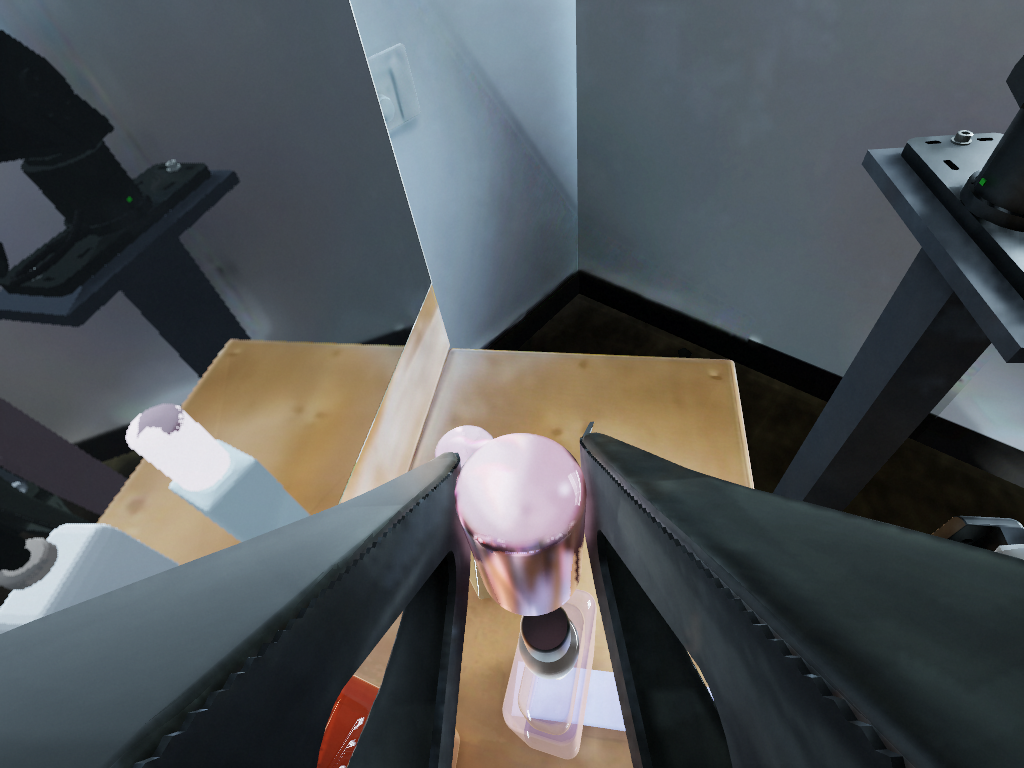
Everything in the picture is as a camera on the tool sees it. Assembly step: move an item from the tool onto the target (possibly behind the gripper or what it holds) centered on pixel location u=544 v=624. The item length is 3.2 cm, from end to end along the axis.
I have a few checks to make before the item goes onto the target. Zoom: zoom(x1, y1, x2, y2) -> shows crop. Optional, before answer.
zoom(400, 450, 670, 720)
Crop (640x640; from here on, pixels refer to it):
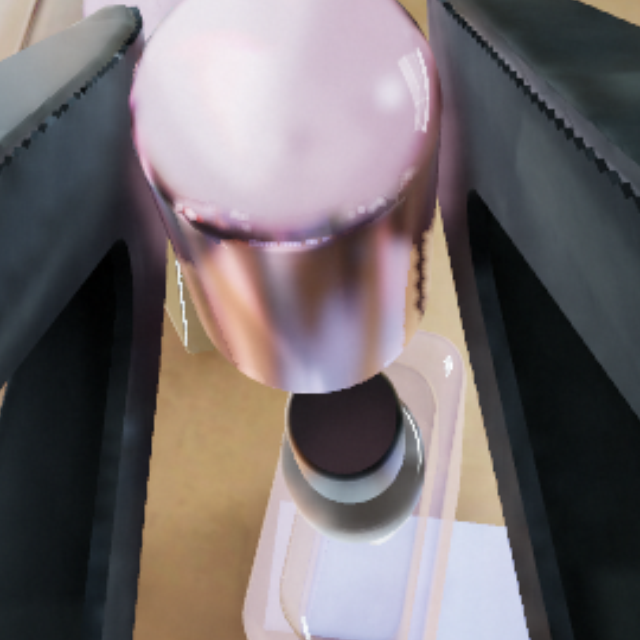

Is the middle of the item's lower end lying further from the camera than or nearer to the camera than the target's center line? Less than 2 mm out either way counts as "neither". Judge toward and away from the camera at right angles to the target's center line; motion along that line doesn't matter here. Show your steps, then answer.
Leading end at (310, 267), target at (343, 414)
Gap along the axis ≈ 30.9 mm
Pushed straight on, it lands at (335, 382)
Its miss has a component of 32.8 px further from the camera
Scale that way ≈ 10.86 px/mm
Offset = 32.8 / 10.86 = 3.0 mm
=> Further

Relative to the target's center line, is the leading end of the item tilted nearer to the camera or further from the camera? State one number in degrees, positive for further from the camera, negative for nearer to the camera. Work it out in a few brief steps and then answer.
If it were straight, the item would be seen about 21° from end-on
It's seen about 20° from end-on
Its tail end leans 21 - 20 = 1° nearer to the camera, so its leading end points further from the camera
=> 1

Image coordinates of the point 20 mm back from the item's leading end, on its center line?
(293, 156)

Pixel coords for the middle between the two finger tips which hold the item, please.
(292, 56)

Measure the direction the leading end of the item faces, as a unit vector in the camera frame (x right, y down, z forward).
[0.08, 0.64, 0.76]

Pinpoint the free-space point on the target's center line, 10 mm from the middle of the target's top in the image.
(337, 384)

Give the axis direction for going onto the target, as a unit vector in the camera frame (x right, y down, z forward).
[0.11, 0.65, 0.76]

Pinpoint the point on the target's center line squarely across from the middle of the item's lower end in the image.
(320, 304)
